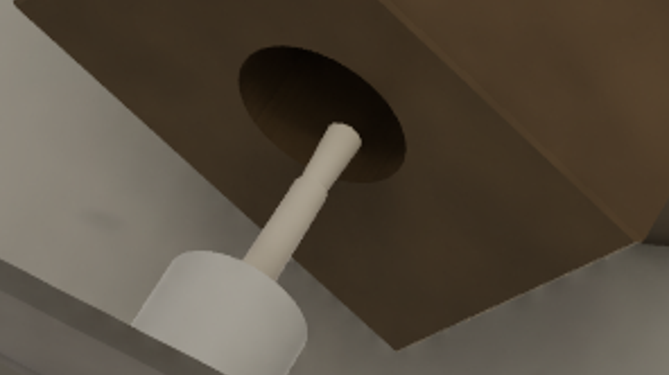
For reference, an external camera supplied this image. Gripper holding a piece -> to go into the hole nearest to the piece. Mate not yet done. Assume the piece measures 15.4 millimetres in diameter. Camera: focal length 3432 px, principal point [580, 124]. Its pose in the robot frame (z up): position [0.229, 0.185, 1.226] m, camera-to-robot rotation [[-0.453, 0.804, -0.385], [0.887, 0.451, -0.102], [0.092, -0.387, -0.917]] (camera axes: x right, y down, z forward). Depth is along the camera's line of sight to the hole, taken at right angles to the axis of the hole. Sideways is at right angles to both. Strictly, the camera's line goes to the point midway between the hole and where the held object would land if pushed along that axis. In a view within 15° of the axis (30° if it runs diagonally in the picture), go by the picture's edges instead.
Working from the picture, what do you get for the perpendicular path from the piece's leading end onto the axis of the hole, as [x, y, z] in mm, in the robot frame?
[0.8, -3.9, -3.1]
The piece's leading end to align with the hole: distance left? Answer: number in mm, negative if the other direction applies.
3.1
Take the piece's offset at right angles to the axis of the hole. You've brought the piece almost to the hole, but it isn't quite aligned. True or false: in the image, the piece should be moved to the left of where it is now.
True
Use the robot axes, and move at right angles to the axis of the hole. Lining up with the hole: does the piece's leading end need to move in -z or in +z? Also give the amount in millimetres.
-z, 3.1 mm
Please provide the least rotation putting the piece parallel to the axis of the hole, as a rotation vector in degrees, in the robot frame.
[0, 0, -1]
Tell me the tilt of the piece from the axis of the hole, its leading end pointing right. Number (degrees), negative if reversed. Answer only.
-1.0
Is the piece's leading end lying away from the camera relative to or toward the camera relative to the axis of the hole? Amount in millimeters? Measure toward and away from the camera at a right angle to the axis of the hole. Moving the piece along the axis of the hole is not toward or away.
toward, 3.9 mm
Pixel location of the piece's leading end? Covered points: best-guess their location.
[349, 129]
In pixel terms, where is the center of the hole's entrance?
[321, 115]
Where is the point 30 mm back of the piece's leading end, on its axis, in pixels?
[212, 343]
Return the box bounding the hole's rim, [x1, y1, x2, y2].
[238, 46, 405, 182]
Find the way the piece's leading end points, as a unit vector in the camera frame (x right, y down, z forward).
[0.40, -0.70, 0.59]
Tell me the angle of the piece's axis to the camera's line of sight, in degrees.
56.0 degrees
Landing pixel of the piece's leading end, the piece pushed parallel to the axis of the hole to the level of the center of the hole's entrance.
[358, 114]
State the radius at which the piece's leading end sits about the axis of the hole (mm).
5.0 mm
